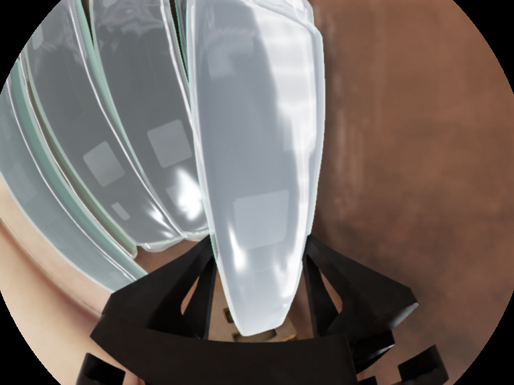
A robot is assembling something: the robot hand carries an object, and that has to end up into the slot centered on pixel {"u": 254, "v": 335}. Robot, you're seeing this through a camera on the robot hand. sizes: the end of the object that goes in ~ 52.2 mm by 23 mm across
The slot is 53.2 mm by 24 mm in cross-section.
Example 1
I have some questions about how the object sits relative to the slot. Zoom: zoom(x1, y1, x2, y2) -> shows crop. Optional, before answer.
zoom(180, 195, 370, 385)
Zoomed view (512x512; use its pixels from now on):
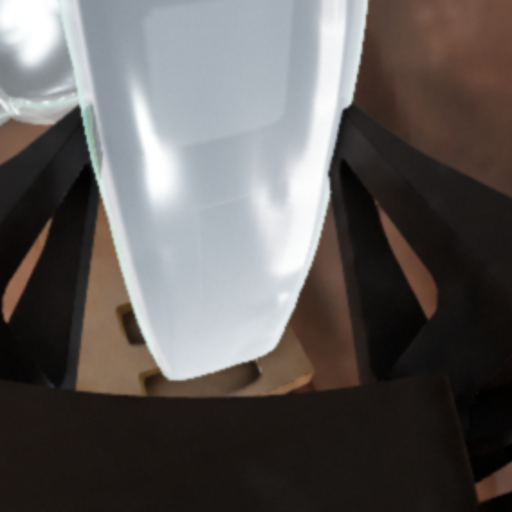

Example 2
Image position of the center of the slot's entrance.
(200, 378)

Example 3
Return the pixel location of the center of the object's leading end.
(216, 347)

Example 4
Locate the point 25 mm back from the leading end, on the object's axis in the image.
(216, 326)

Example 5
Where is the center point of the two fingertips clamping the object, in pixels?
(214, 120)

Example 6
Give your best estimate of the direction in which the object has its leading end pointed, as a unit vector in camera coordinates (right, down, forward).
[0.02, 0.87, 0.49]

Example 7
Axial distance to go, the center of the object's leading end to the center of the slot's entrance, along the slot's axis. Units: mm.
Hard to tell from nearly end-on: probably 6 to 32 mm. A look from the side would help.

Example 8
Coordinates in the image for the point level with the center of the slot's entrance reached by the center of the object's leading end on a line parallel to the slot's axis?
(219, 354)

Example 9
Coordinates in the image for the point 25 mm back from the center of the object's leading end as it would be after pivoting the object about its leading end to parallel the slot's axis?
(211, 334)

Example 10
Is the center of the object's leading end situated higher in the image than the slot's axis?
yes

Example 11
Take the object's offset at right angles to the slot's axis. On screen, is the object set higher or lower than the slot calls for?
higher

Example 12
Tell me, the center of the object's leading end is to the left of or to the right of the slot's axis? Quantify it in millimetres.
8.5 mm right

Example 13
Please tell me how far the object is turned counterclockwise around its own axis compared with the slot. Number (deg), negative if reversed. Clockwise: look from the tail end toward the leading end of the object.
-1

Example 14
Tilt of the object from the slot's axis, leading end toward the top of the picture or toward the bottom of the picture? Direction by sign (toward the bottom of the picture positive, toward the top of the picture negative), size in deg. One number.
8

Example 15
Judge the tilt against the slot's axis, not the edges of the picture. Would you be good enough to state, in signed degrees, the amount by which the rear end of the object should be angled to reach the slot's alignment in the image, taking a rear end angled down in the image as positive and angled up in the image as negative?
+8°

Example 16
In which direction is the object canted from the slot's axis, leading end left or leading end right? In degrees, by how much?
4° left
